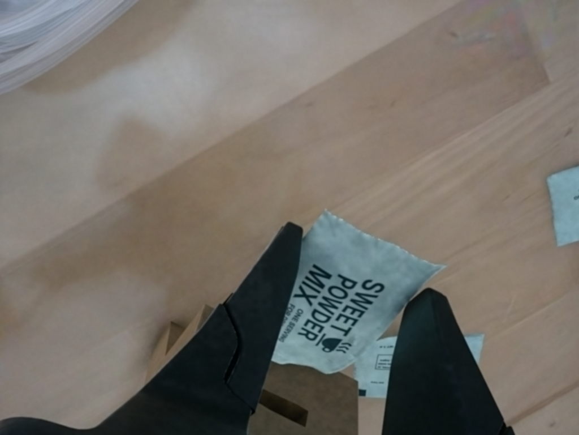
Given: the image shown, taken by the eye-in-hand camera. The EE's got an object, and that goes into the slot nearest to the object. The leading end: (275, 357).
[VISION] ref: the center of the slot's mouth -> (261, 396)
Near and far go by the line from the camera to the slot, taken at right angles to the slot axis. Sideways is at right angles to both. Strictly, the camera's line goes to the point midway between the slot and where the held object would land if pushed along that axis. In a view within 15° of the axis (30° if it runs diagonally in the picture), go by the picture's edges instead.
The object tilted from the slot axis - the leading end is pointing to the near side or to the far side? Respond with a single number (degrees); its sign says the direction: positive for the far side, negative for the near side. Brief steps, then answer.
Leading end at (275, 357)
50 mm back along its center line: (366, 265)
If it were straight, that would be at (380, 249)
The difference has a component of 18.3 px to the near side
At about 2.11 px/mm, that's 18.3 / 2.11 = 8.7 mm
Its back end leans asin(8.7 / 50) = 10° that way, so its leading end points to the far side
Final answer: 10
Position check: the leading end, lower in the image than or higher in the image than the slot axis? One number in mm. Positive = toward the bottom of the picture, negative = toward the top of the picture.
-5.0
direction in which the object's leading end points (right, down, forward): [-0.43, 0.60, 0.67]
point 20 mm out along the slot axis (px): (295, 362)
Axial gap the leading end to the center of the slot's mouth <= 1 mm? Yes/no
no
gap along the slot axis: 15.9 mm
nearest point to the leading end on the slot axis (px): (288, 369)
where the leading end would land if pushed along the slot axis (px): (249, 384)
